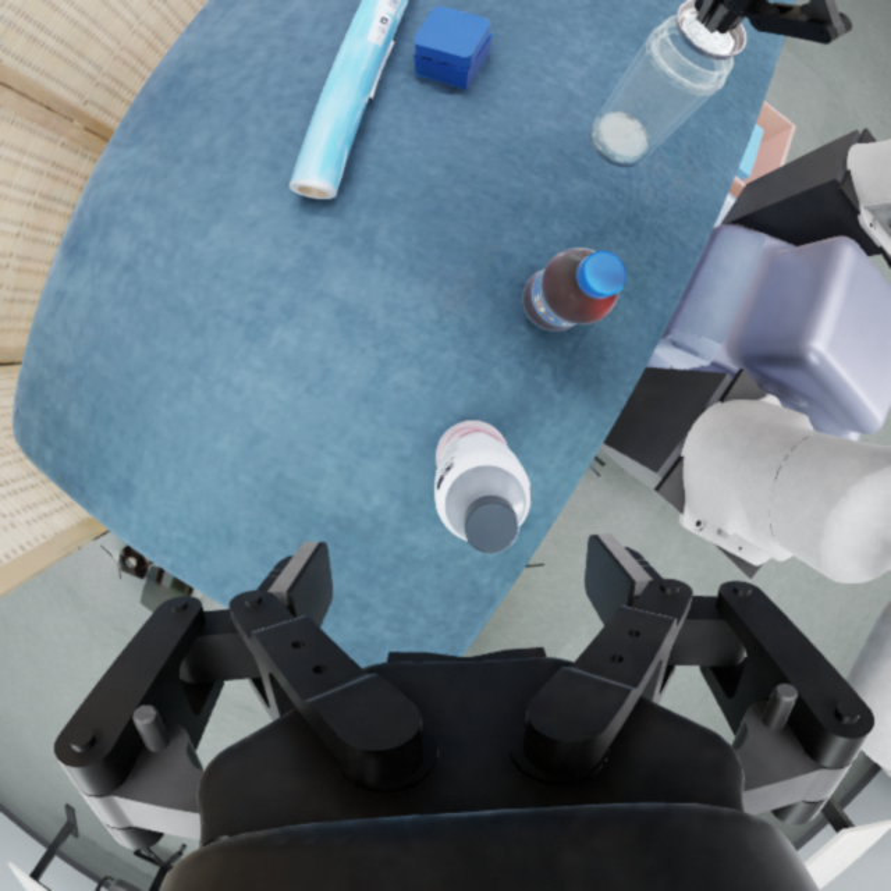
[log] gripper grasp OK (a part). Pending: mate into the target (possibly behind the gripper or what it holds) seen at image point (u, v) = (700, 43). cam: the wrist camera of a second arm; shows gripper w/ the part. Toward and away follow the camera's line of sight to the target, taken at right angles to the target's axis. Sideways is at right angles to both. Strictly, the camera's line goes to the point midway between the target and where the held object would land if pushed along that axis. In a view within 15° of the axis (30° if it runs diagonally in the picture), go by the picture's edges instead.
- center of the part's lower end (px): [706, 35]
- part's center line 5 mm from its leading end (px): [708, 32]
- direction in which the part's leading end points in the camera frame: [0.21, -0.33, 0.92]
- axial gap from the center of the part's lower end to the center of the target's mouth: 0.9 cm
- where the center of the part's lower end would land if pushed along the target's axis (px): [701, 41]
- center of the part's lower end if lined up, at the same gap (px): [705, 37]

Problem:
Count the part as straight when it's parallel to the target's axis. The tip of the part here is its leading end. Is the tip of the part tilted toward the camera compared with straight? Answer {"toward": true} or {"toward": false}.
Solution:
{"toward": false}

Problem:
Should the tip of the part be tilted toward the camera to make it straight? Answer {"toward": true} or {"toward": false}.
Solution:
{"toward": true}

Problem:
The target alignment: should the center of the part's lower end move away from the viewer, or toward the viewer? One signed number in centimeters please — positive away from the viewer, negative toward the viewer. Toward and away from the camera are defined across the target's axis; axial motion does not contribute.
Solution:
-0.3

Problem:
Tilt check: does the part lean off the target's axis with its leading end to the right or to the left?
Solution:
right

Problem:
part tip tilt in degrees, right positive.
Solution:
4
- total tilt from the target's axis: 15 degrees
